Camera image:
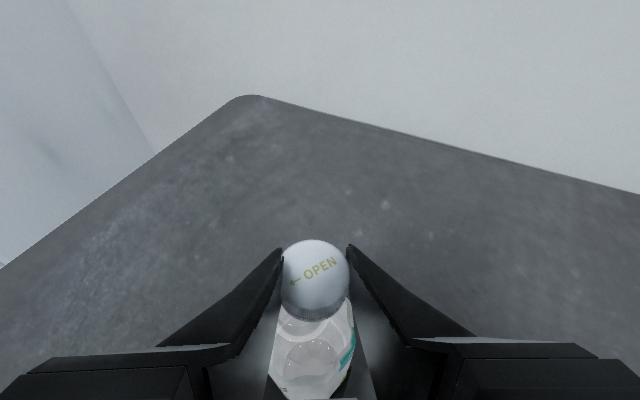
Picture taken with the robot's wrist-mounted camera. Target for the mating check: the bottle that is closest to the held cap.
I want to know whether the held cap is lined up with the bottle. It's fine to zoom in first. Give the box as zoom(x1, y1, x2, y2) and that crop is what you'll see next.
zoom(240, 240, 370, 370)
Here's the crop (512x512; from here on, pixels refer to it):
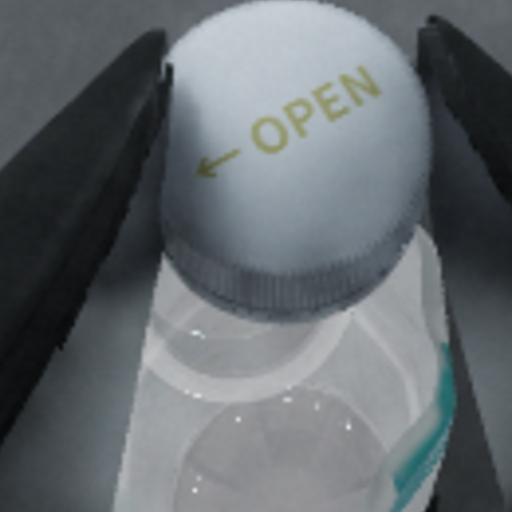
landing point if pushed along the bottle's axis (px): (289, 233)
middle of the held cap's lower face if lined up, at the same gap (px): (220, 181)
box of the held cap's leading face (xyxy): [147, 60, 420, 326]
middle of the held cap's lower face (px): (284, 182)
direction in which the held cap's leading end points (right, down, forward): [-0.03, 0.64, 0.77]
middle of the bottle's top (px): (231, 232)
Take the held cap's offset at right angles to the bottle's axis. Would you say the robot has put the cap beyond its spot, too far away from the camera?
No
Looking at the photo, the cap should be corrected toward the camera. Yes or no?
No
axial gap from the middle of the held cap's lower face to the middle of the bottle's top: 1.49 cm
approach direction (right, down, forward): [0.02, 0.65, 0.76]
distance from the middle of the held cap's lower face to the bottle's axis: 0.70 cm
